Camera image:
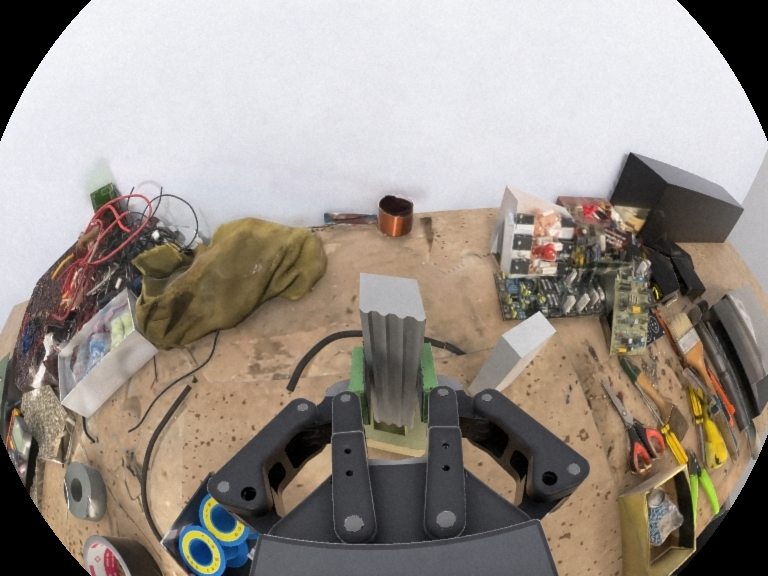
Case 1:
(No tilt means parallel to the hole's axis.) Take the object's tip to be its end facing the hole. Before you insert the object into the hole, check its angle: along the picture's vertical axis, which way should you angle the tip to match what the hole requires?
Up
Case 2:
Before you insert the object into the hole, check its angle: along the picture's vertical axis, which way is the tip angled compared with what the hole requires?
Down
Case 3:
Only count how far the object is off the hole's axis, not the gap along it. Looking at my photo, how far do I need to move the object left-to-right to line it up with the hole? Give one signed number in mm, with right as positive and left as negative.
-4 mm
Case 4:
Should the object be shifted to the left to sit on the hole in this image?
Yes
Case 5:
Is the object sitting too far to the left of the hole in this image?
No
